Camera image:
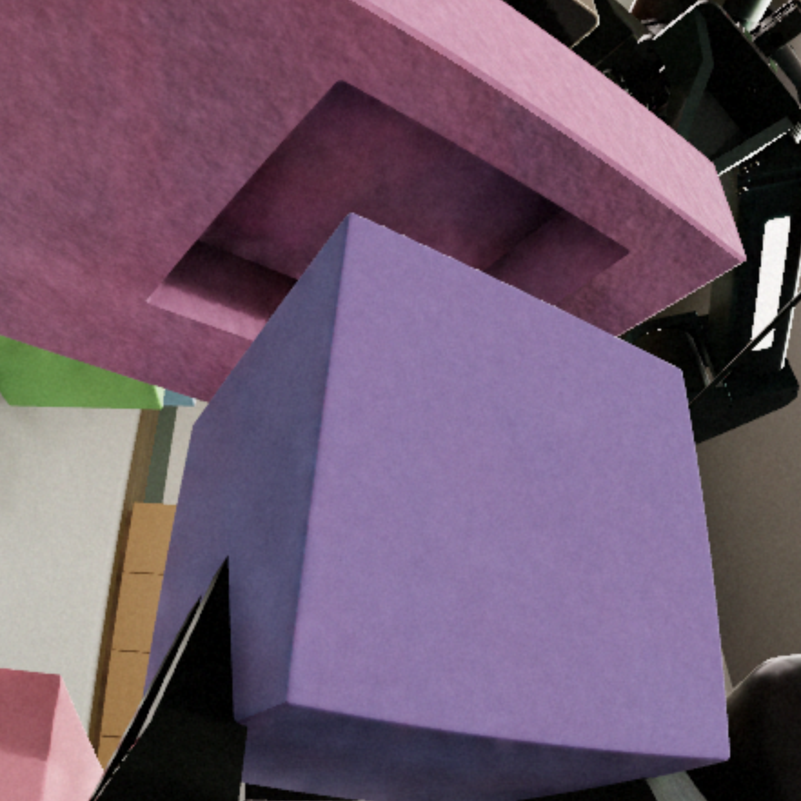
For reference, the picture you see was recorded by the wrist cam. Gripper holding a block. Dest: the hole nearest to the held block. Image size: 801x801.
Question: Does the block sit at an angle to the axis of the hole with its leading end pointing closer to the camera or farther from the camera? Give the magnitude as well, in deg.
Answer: 6° farther
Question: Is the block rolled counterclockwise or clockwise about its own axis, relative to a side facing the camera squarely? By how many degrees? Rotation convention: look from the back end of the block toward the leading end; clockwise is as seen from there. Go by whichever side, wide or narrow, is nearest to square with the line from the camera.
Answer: 31° clockwise
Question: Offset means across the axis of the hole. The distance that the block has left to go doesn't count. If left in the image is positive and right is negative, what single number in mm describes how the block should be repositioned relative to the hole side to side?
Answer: +6.3 mm
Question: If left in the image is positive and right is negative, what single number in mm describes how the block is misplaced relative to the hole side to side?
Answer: -6.3 mm
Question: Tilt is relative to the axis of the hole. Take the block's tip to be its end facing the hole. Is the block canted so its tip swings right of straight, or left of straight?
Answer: Right
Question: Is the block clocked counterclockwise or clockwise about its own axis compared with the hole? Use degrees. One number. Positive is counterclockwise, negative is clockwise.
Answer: +8
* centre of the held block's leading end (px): [427, 399]
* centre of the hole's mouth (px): [384, 276]
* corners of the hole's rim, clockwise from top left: [339, 78], [637, 254], [411, 398], [145, 302]
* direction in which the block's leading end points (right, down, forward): [0.06, -0.81, 0.59]
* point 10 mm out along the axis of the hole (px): [386, 322]
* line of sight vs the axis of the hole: 53°
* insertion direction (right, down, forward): [-0.02, -0.86, 0.51]
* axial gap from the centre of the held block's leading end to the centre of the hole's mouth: 25.8 mm
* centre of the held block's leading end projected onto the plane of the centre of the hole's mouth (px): [420, 272]
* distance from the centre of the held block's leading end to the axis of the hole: 6.3 mm
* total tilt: 7°
